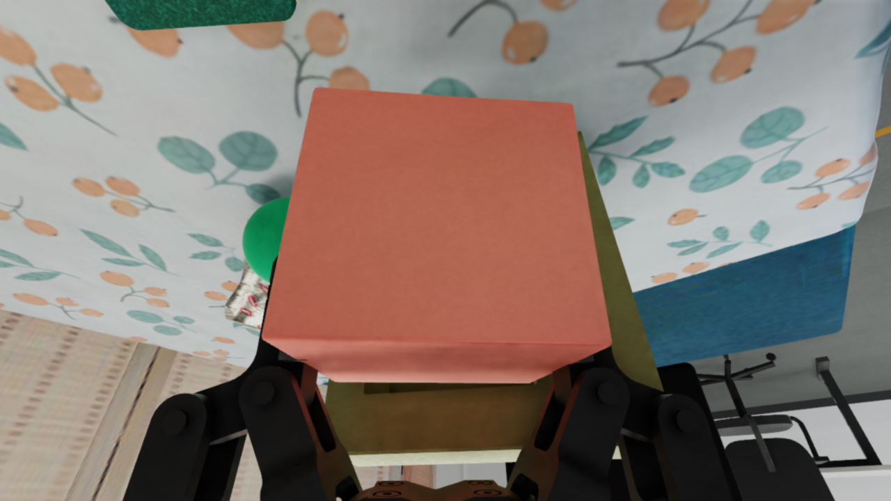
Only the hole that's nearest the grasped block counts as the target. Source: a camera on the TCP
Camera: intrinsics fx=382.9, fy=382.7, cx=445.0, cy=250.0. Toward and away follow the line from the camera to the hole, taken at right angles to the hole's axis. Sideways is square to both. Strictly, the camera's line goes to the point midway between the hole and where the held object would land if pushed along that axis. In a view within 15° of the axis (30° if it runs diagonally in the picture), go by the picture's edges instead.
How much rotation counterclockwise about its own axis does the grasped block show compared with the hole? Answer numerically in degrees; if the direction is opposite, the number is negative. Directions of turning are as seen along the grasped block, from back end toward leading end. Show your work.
Across its leading end, its midline runs from (344, 291) to (522, 295)
Matched to the hole, that would run from (344, 292) to (522, 294)
So it's rolled about 1° clockwise
Answer: -1
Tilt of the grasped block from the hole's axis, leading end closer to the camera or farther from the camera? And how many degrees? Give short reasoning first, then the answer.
Leading end at (434, 293)
50 mm back along its center line: (444, 234)
If it were straight, that would be at (399, 214)
The difference has a component of 31.9 px closer to the camera
At about 2.7 px/mm, that's 31.9 / 2.7 = 11.8 mm
Its back end leans asin(11.8 / 50) = 14° that way, so its leading end points farther from the camera
Answer: 14° farther
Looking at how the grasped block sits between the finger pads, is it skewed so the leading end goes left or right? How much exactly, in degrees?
1° left
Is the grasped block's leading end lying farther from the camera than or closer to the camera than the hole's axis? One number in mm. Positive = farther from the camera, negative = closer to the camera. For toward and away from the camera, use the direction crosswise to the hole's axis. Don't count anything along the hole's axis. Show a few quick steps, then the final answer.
Leading end at (434, 293), hole at (446, 312)
Gap along the axis ≈ 26.8 mm
Pushed straight in, it lands at (447, 320)
Its miss has a component of 7.3 px closer to the camera
Scale that way ≈ 1.99 px/mm
Offset = 7.3 / 1.99 = 3.7 mm
Answer: -3.7
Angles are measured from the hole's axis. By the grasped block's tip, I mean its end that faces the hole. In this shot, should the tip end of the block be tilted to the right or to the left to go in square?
It should be tilted to the right.
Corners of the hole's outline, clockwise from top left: (377, 258), (517, 243), (537, 384), (363, 394)
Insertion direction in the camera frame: [0.19, 0.55, 0.81]
